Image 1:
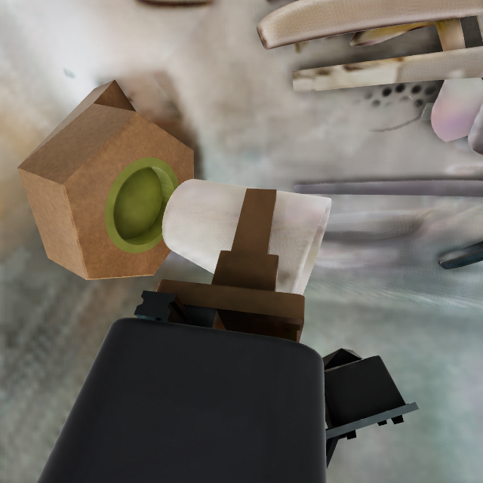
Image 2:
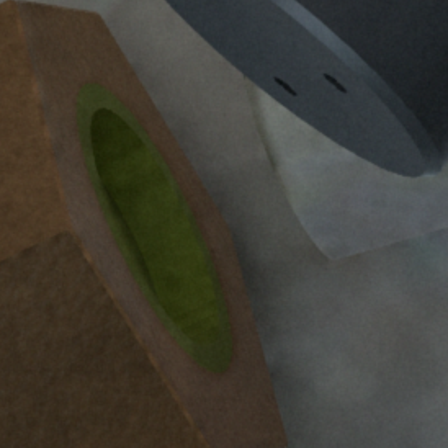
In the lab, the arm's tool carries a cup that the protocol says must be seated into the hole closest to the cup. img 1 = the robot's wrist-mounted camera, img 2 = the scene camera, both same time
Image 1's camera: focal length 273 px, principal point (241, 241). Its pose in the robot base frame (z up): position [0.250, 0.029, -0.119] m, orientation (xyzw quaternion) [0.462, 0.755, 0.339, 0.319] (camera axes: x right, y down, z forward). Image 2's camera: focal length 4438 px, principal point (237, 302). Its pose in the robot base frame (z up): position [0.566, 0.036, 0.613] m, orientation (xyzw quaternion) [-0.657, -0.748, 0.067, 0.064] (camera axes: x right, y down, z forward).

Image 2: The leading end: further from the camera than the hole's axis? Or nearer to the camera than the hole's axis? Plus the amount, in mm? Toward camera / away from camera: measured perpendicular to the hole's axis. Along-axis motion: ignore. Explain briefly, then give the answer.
Image 2: leading end at (290, 155), hole at (155, 227)
Image 1: leading end at (186, 215), hole at (147, 207)
Let g be the gap along the axis, d the offset away from image 2's camera, and s the offset downward in image 2
s ≈ -1.3 mm
In image 2 it looks 29.2 mm out along the axis: 0.97 g + 0.25 d = 29.2
In image 1 it looks -3.1 mm across the axis (down is positive): -0.94 d + 0.33 s = -3.1
Solving: g = 29.4 mm, d = 2.8 mm
Answer: 2.8 mm further
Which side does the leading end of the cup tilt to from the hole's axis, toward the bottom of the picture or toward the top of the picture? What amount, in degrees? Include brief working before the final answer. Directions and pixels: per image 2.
Leading end at (290, 155)
10 mm back along its center line: (337, 135)
If it were straight, that would be at (336, 133)
The difference has a component of 2.2 px toward the bottom of the picture
At about 5.24 px/mm, that's 2.2 / 5.24 = 0.4 mm
Its rear end leans asin(0.4 / 10) = 2° that way, so its leading end points toward the top of the picture
Answer: 2° up
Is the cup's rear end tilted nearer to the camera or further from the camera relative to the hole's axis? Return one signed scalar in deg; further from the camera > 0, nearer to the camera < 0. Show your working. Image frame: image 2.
If it were straight, the cup would be seen about 77° from end-on
It's seen about 79° from end-on
Its rear end leans 79 - 77 = 2° further from the camera, so its leading end points nearer to the camera
Answer: 2
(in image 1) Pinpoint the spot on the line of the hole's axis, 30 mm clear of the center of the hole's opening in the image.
(185, 221)
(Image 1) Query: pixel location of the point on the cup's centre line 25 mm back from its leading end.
(223, 228)
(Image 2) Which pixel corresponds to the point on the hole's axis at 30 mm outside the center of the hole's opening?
(292, 161)
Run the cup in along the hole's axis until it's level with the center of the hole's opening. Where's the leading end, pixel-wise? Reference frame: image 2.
(155, 219)
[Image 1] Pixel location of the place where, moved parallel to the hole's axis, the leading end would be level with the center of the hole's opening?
(149, 202)
